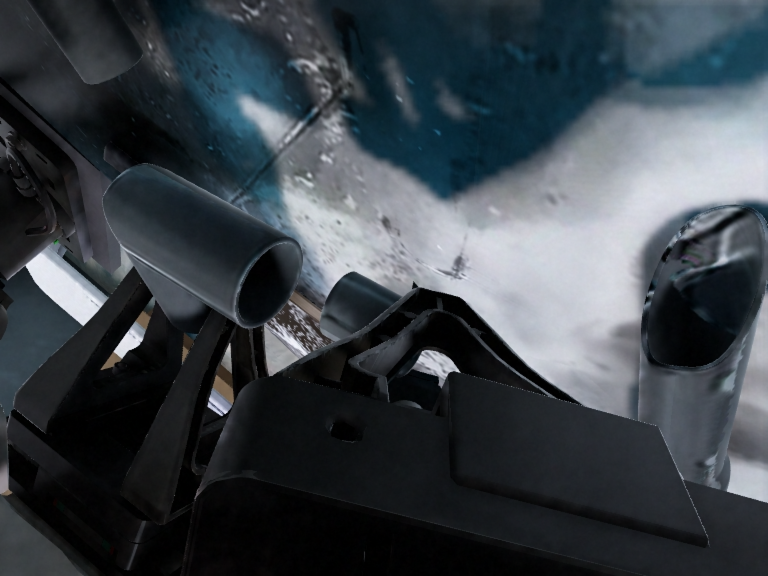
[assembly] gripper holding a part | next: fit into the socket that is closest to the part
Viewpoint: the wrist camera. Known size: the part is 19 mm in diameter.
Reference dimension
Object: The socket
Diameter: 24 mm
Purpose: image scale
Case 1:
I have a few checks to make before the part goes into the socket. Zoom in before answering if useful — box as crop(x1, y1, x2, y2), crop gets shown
crop(200, 140, 440, 380)
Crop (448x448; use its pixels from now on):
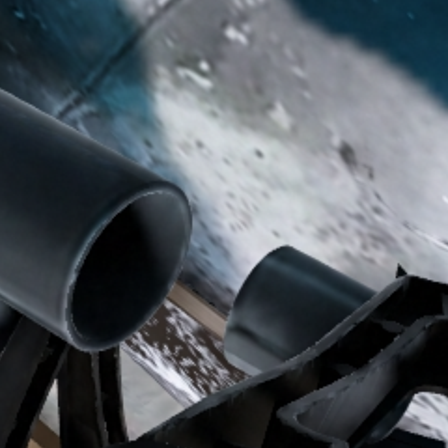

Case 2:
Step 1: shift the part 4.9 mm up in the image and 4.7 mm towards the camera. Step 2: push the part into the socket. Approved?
Not yet. That move goes the wrong way. Shift the part 4.9 mm down in the image and 4.7 mm towards the camera. Then push it straight in.

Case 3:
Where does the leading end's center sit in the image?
[258, 303]

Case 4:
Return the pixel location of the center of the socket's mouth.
[132, 268]

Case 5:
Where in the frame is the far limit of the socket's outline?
[166, 287]

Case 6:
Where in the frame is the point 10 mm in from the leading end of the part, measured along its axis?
[315, 334]

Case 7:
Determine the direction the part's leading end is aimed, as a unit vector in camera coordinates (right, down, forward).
[-0.83, -0.44, 0.35]

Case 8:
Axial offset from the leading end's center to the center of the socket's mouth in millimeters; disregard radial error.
18.1 mm

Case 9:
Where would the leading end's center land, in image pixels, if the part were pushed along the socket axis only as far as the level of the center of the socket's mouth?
[162, 248]
